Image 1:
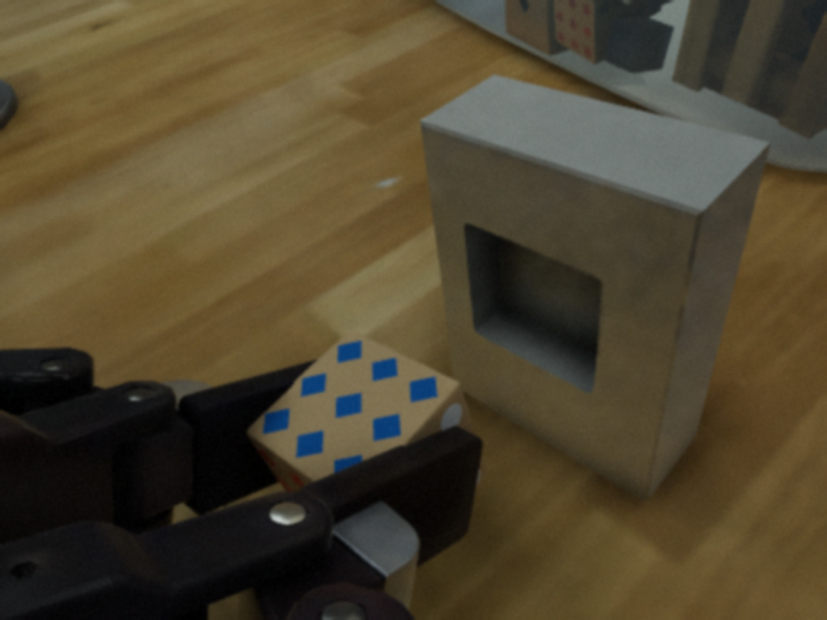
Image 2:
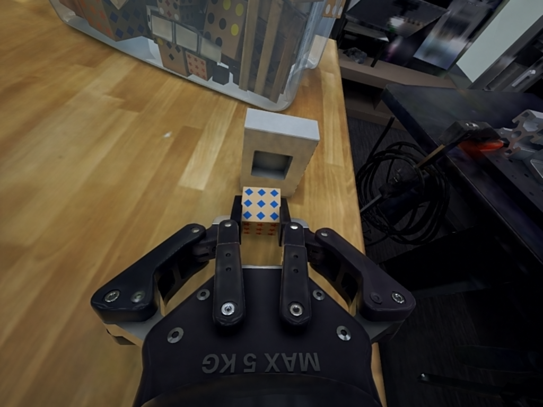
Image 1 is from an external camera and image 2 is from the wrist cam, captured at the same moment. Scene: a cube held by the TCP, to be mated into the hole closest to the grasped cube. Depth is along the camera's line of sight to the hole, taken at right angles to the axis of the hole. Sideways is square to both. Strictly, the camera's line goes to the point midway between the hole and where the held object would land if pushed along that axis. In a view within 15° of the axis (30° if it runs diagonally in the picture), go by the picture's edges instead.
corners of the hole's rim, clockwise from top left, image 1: [463, 221], [603, 279], [593, 396], [473, 332]
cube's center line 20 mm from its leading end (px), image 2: [259, 217]
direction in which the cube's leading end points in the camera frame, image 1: [0.66, -0.62, 0.43]
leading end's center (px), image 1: [422, 399]
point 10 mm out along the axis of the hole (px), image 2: [270, 174]
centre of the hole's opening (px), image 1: [529, 309]
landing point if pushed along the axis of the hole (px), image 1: [508, 321]

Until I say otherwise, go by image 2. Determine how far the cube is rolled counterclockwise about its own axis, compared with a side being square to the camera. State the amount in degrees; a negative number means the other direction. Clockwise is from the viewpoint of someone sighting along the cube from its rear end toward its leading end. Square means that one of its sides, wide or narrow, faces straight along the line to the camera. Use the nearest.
0

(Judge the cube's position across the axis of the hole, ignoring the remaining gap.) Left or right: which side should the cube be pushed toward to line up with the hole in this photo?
right

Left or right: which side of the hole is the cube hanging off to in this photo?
left

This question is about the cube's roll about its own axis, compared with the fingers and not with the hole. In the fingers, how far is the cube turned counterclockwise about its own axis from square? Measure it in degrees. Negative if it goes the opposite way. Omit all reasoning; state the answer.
-1
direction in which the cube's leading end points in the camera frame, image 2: [0.04, -0.89, 0.46]
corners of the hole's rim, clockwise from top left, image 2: [254, 149], [293, 156], [284, 180], [250, 175]

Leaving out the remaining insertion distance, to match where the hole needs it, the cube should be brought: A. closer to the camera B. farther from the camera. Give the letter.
A

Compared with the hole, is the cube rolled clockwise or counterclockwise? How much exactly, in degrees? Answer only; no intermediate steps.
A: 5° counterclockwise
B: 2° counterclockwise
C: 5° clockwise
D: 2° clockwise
A

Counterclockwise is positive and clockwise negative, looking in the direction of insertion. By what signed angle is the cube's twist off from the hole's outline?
+5°
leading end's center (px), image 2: [261, 195]
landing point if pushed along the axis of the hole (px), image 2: [263, 170]
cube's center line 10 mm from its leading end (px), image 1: [390, 433]

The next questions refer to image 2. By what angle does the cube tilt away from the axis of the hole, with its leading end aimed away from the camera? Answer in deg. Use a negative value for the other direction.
-5

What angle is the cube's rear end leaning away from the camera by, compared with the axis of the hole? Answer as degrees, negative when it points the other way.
+5
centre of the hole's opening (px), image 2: [270, 166]

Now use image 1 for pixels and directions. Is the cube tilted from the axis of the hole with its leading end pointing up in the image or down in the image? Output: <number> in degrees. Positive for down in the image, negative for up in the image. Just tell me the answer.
-3
